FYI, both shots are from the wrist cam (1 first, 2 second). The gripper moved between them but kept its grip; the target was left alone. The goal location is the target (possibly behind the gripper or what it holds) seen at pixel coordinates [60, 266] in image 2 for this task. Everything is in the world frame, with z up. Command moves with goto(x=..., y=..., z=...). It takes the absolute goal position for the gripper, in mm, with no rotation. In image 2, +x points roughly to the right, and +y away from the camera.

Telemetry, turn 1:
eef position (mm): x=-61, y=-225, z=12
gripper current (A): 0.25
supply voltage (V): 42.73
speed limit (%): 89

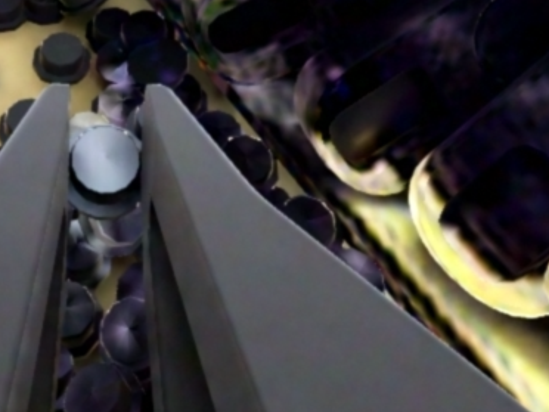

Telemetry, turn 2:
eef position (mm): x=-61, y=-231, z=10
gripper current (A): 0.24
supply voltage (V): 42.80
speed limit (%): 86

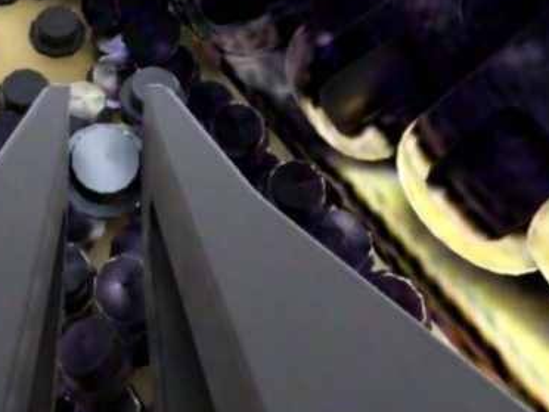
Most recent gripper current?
0.24 A
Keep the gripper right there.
goto(x=-61, y=-231, z=10)
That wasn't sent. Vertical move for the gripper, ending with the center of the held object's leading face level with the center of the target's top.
goto(x=-61, y=-231, z=-23)
